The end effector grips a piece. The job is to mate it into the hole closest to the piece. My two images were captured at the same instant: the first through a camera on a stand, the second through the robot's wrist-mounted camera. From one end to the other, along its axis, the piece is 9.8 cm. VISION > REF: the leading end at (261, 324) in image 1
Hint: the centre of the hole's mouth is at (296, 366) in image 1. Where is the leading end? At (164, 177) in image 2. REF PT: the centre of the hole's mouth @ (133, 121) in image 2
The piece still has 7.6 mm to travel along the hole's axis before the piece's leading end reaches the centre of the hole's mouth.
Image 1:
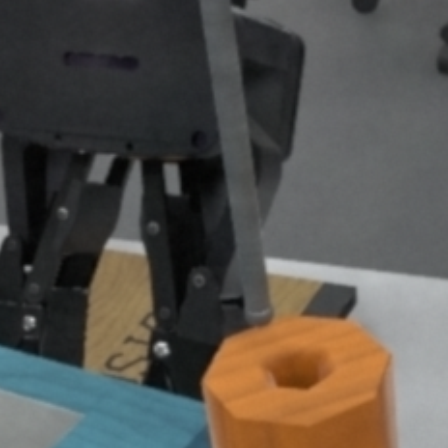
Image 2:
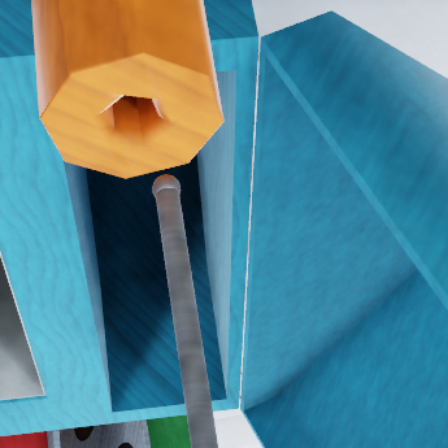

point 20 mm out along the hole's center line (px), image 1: (280, 225)
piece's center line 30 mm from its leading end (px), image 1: (228, 91)
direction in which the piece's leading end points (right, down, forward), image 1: [0.12, 0.78, 0.62]
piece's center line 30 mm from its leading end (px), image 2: (195, 386)
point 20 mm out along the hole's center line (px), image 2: (149, 250)
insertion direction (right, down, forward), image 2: [-0.14, -0.88, 0.45]
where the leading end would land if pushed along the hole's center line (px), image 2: (158, 131)
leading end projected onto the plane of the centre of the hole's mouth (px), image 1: (268, 375)
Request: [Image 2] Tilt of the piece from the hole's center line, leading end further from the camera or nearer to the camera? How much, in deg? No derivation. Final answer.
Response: nearer, 0.3 degrees
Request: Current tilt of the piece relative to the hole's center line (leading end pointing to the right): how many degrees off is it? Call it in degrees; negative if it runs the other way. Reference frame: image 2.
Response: -0.7
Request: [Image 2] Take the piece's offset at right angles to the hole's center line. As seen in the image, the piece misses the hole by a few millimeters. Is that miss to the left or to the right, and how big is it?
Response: To the right, 3.0 mm
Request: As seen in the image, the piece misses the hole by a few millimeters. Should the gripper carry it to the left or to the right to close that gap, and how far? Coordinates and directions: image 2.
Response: To the left, 3.0 mm
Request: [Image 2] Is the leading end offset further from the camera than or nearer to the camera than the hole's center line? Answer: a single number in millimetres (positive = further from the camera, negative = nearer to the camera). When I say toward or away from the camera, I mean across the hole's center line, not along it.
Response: 2.4
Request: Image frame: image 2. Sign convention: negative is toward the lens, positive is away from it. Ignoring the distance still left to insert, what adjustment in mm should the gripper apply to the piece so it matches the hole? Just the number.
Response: -2.4
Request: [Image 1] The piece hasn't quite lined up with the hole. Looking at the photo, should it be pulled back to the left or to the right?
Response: It should be pulled back to the right.
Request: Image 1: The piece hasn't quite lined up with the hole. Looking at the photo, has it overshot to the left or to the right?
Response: It has overshot to the left.
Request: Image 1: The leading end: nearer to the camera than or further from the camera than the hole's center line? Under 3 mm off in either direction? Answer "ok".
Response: ok
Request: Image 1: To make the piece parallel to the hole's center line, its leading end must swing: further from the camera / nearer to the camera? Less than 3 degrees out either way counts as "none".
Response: none
